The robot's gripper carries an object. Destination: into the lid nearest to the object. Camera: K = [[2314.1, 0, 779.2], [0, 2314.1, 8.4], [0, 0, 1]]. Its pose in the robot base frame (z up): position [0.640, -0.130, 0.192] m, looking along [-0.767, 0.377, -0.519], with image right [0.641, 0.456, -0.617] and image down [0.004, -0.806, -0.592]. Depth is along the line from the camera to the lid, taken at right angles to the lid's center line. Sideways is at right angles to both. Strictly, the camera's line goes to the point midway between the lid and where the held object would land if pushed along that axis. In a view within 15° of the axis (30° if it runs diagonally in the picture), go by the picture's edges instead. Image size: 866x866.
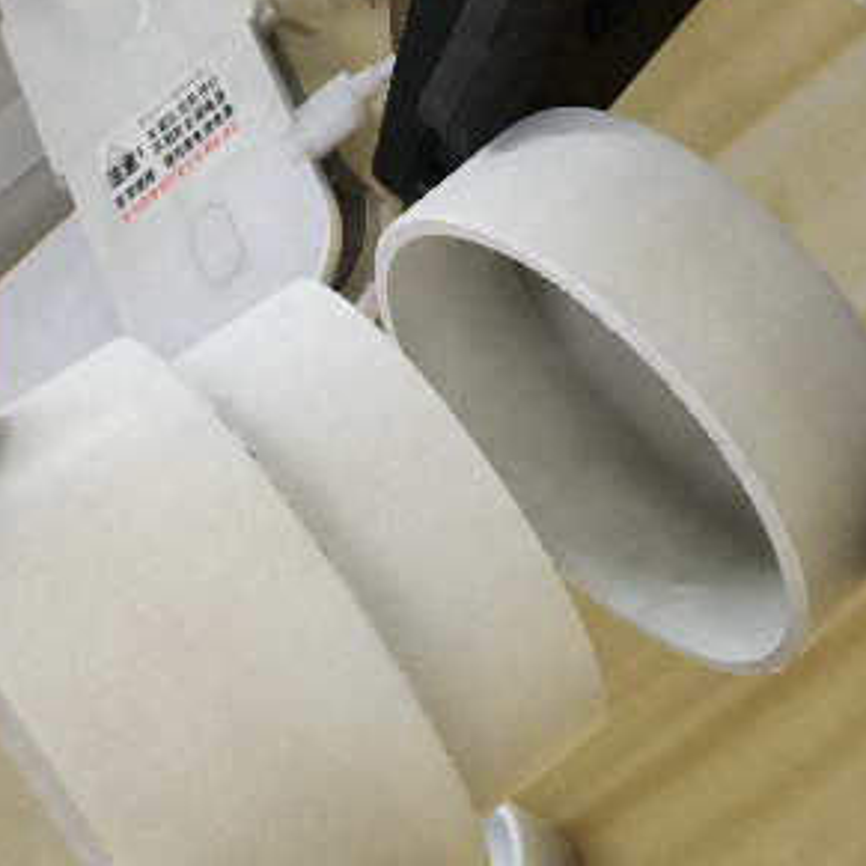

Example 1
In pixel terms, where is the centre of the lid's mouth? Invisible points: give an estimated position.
(578, 453)
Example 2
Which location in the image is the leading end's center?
(441, 505)
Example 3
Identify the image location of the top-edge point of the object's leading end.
(289, 288)
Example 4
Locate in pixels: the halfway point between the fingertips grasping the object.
(133, 759)
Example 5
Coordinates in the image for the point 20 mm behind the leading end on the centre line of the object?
(115, 739)
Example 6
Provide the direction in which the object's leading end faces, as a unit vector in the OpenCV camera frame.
[0.75, -0.49, 0.43]
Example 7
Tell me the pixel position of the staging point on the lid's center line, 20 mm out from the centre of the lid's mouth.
(315, 703)
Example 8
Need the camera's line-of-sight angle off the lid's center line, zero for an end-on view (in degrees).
69°
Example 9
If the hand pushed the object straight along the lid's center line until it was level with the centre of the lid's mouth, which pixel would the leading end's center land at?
(554, 400)
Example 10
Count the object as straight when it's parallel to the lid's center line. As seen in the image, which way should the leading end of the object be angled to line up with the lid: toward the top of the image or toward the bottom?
top
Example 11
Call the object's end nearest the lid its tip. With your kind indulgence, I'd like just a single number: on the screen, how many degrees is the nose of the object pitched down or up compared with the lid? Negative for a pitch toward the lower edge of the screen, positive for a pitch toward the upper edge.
-7°
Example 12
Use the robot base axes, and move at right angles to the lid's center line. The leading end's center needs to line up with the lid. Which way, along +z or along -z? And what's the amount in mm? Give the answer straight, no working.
-z, 3.7 mm
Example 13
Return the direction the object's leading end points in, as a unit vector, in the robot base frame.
[0.15, 0.91, -0.40]
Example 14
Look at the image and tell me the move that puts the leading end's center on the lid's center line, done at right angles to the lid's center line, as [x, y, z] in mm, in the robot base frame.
[-0.8, -1.4, -3.7]
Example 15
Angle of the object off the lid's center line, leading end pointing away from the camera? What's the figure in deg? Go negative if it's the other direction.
-6
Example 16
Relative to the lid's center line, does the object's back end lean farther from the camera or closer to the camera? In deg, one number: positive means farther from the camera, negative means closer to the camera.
6
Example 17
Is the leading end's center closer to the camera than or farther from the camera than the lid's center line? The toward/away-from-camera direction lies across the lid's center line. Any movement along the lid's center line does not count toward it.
closer
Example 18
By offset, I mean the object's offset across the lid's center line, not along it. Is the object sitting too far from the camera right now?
No
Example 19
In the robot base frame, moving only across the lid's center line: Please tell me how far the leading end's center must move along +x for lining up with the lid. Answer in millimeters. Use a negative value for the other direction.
-0.8
